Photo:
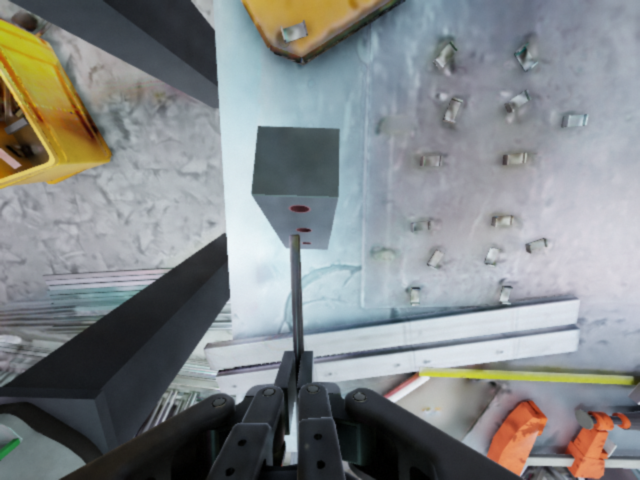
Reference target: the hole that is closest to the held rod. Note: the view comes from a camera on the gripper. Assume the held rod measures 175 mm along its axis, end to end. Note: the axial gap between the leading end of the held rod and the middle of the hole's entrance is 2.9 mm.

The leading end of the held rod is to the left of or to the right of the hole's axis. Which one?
Left
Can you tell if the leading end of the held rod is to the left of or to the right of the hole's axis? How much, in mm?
Left, 5 mm
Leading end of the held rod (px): x=294, y=234
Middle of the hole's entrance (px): x=303, y=230
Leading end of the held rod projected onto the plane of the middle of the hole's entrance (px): x=294, y=229
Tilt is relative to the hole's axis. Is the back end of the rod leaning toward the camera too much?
No
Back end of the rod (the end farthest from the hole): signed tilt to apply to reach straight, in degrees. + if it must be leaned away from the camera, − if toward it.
-14°
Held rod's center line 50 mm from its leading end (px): x=297, y=322
